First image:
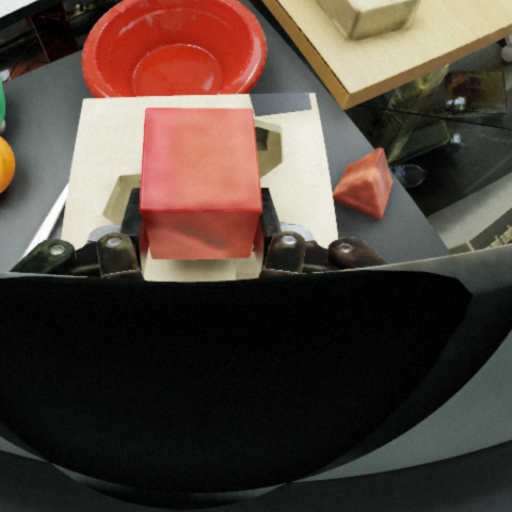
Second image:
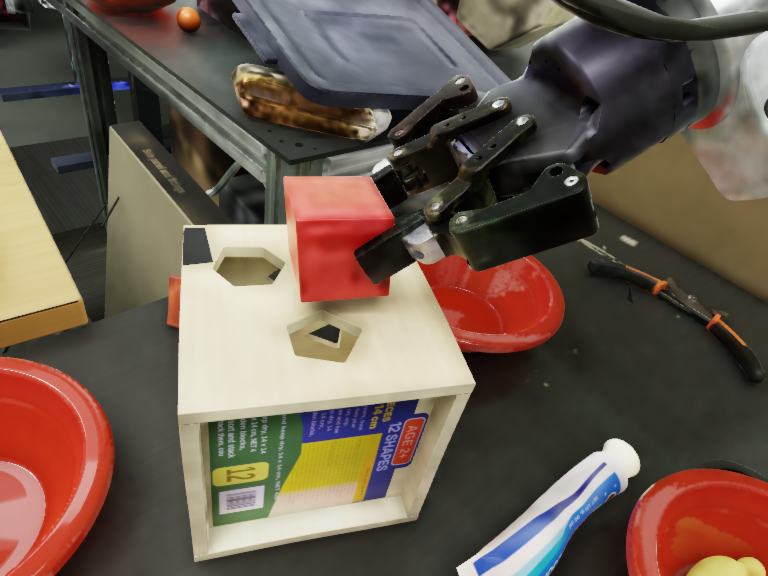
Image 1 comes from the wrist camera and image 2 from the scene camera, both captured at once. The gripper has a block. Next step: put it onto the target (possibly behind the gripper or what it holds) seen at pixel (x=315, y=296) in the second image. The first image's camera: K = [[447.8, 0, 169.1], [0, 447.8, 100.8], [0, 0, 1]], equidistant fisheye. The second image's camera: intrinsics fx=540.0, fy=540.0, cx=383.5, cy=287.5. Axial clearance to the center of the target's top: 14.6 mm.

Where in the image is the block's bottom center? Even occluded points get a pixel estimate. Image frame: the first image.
(200, 213)
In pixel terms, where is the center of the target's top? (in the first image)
(197, 203)
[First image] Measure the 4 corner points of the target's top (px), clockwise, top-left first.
(82, 98), (315, 91), (348, 333), (47, 332)
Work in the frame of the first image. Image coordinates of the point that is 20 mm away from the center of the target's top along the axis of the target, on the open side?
(196, 187)
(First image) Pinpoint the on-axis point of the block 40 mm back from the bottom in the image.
(196, 173)
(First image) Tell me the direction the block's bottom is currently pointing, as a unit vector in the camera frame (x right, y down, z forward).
[0.09, 0.61, 0.79]
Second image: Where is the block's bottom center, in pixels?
(337, 272)
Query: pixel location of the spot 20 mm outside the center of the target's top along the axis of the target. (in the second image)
(318, 267)
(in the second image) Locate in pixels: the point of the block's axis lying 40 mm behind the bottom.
(344, 210)
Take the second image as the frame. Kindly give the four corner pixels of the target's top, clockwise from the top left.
(181, 224), (399, 223), (479, 383), (176, 415)
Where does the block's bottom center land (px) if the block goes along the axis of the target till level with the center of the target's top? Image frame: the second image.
(334, 293)
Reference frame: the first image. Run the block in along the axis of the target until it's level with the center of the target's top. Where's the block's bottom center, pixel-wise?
(201, 223)
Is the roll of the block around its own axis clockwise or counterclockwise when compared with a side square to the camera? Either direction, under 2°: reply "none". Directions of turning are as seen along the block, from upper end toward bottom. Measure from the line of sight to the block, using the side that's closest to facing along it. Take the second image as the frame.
counterclockwise
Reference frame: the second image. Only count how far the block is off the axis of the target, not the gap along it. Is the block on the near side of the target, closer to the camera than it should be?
No
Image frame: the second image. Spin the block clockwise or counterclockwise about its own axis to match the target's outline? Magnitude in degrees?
clockwise, 1°
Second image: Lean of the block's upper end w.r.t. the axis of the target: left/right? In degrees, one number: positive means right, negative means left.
-1
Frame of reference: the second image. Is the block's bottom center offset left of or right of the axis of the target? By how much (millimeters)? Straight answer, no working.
right, 10 mm
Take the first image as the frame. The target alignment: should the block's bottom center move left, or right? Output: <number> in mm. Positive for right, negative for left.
-1
